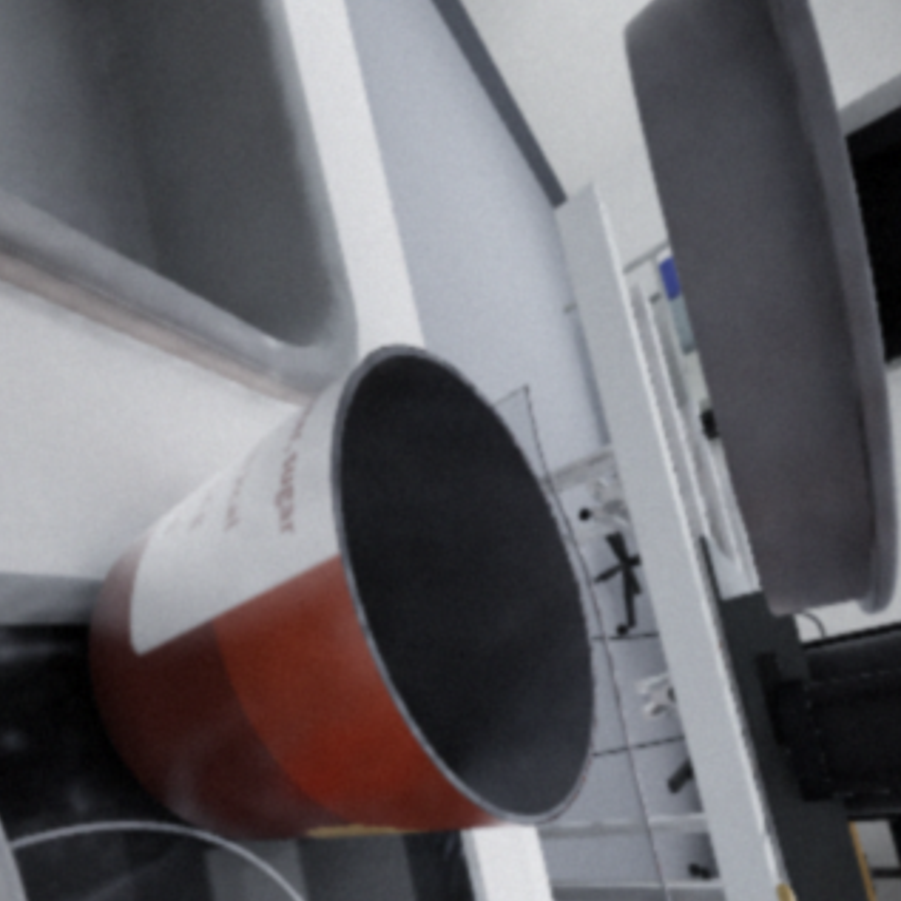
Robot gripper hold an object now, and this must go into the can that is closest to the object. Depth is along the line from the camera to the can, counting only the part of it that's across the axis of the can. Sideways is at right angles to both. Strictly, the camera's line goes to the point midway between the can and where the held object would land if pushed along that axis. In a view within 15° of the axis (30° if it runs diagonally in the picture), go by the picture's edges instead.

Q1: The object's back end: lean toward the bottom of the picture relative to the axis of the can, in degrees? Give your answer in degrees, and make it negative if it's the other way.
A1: 1
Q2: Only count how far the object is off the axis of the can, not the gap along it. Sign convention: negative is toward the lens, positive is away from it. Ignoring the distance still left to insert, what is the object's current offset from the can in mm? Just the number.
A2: 11.3
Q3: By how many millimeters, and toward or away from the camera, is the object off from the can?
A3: 11.3 mm away from the camera.
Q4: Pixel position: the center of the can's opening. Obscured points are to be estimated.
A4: (504, 585)
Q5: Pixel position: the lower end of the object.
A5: (707, 367)
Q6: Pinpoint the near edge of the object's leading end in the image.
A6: (683, 334)
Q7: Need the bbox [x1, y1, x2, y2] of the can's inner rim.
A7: [341, 357, 593, 814]
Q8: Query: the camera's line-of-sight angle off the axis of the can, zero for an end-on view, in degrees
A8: 66°
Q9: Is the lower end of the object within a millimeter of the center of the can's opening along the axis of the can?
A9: no
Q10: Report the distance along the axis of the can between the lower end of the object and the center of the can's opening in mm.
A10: 29.3 mm
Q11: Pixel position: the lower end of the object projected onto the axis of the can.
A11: (740, 499)
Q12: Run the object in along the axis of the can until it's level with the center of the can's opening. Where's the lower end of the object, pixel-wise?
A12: (495, 474)
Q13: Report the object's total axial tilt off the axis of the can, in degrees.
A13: 1°
